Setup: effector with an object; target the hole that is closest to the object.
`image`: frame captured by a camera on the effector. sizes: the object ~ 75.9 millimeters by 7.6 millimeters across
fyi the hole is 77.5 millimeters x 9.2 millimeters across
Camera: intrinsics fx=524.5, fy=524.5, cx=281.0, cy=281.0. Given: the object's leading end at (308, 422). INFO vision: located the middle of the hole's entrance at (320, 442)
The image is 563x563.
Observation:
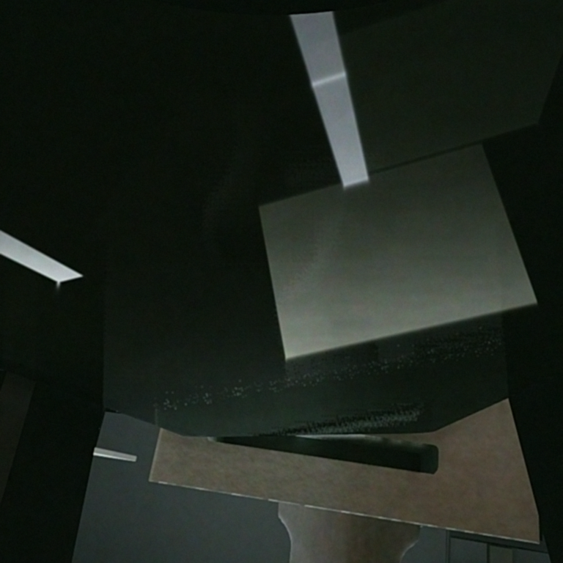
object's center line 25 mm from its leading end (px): (306, 412)
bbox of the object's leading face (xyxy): [196, 408, 422, 436]
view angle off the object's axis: 6 deg
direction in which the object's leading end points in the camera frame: [0.07, 0.36, 0.93]

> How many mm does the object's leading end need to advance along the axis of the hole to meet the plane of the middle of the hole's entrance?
Hard to tell from nearly end-on: probably 6 to 25 mm. A look from the side would settle it.
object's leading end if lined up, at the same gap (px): (320, 436)
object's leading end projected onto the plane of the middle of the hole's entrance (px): (309, 430)

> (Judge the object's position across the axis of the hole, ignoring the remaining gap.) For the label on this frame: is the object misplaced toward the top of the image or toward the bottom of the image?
Top

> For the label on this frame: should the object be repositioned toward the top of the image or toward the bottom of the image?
Bottom

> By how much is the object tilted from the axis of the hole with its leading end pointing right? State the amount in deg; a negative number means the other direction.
0

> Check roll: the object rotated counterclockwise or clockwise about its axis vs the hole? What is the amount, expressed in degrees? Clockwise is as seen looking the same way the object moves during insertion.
9 deg counterclockwise

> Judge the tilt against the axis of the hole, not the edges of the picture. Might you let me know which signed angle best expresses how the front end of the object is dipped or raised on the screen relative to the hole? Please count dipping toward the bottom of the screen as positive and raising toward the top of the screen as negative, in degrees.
-2°

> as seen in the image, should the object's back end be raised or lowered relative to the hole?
it should be raised.
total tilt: 2 deg
